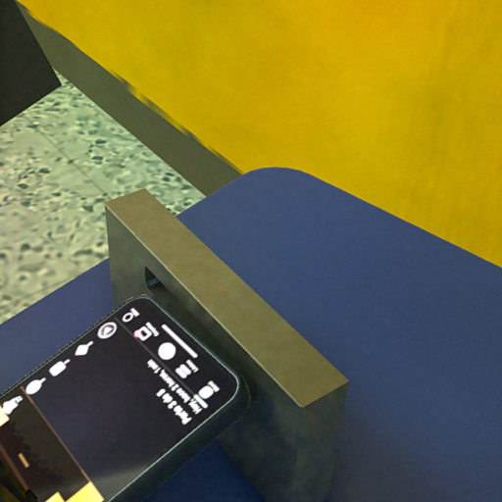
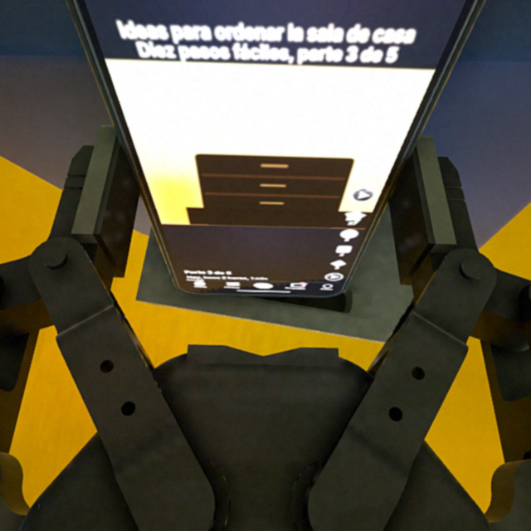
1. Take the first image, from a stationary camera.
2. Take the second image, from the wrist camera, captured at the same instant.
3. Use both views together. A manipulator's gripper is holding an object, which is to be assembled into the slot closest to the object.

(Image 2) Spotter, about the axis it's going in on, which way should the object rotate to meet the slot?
Clockwise

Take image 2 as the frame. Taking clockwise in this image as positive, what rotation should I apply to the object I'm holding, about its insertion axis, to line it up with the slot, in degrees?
+8°

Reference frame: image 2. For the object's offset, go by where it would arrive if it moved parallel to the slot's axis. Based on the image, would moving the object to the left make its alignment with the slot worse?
Yes

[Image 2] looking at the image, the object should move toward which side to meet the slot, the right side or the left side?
the right side

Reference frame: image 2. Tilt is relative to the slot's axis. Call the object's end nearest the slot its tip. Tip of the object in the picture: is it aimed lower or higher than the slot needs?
lower

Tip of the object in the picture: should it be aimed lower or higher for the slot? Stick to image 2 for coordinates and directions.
higher
